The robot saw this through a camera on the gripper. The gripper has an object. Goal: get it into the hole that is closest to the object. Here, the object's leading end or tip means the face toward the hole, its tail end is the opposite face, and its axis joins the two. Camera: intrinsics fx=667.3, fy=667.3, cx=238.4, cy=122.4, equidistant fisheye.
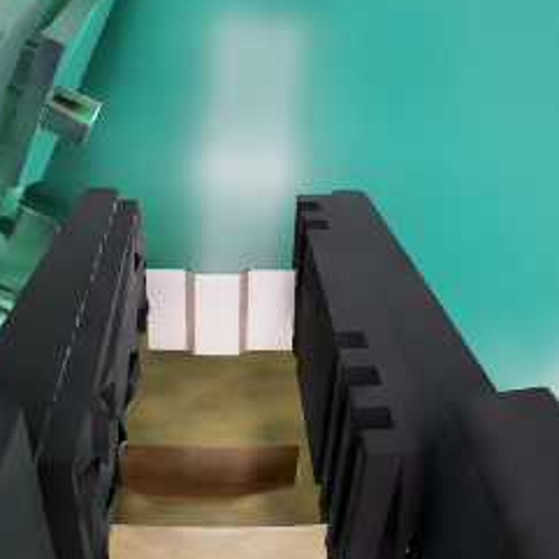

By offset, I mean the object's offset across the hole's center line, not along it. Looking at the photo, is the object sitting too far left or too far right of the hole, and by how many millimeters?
Too far right, 2.6 mm

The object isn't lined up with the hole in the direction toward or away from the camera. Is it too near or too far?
Too far

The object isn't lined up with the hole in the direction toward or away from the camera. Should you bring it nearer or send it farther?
Nearer

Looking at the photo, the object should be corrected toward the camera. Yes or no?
Yes
